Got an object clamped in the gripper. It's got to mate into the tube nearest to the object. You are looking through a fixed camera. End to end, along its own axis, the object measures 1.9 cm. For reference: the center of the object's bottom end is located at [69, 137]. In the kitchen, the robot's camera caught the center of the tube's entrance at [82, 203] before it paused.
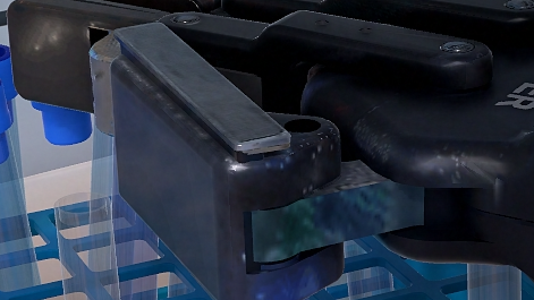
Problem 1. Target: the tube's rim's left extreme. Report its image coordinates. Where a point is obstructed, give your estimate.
[58, 205]
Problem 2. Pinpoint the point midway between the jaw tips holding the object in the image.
[40, 33]
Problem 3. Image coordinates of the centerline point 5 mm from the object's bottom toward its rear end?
[66, 115]
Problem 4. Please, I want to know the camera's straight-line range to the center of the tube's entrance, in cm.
42.0 cm
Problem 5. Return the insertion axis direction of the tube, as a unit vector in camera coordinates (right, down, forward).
[0.08, 0.94, 0.34]
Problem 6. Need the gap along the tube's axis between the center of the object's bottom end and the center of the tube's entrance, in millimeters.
12.6 mm
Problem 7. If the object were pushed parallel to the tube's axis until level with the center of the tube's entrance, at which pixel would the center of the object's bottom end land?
[75, 193]
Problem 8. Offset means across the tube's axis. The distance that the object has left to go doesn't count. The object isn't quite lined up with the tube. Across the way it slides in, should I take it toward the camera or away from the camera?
toward
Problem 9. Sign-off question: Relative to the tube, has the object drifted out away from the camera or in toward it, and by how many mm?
Out away from the camera, 5.7 mm
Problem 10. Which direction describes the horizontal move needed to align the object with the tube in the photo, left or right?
Right
